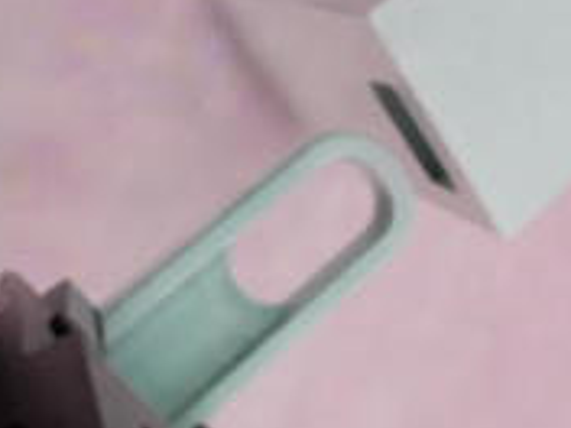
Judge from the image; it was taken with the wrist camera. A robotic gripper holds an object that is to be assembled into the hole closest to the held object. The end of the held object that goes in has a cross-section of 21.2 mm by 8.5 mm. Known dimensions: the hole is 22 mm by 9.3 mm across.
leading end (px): [389, 158]
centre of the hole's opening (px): [413, 137]
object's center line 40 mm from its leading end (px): [181, 338]
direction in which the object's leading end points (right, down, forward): [0.75, -0.65, 0.12]
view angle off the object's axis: 77°
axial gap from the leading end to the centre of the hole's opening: 7 mm
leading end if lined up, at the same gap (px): [381, 165]

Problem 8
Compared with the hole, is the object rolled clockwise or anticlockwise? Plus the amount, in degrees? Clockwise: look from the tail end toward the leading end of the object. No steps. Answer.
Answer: anticlockwise, 12°

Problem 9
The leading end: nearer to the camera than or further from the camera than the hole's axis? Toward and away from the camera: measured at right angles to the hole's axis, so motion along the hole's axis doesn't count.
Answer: nearer

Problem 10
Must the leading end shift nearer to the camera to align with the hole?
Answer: no
